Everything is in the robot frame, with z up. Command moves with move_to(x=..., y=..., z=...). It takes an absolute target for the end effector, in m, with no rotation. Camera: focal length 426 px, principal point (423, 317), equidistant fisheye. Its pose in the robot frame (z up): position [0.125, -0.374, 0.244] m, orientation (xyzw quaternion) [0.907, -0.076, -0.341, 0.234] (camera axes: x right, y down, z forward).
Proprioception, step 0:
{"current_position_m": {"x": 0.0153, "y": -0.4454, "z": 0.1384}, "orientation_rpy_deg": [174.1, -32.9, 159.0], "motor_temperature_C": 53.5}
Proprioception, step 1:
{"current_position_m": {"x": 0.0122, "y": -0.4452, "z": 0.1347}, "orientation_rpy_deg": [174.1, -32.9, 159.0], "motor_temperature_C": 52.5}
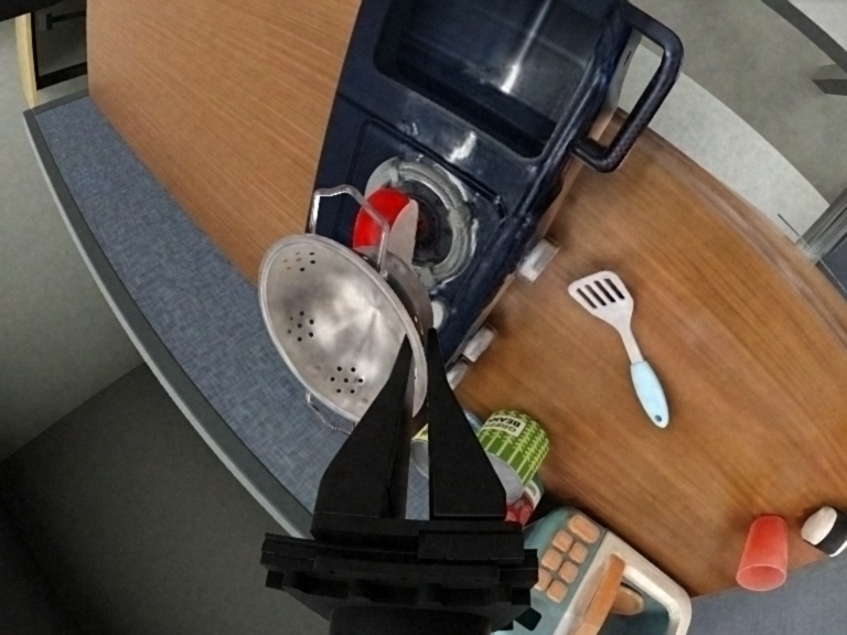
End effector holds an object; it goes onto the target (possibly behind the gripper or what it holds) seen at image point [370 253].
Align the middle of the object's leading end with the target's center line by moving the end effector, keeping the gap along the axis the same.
move_to(x=-0.0110, y=-0.4265, z=0.1347)
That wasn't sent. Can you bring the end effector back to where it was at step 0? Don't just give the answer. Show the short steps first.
Now at {"x": 0.0122, "y": -0.4452, "z": 0.1347}
Move by {"x": 0.0031, "y": -0.0002, "z": 0.0037}
x: 0.0122 + 0.0031 = 0.0153
y: -0.4452 - 0.0002 = -0.4454
z: 0.1347 + 0.0037 = 0.1384
Answer: move_to(x=0.0153, y=-0.4454, z=0.1384)
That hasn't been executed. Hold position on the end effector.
move_to(x=0.0122, y=-0.4452, z=0.1347)
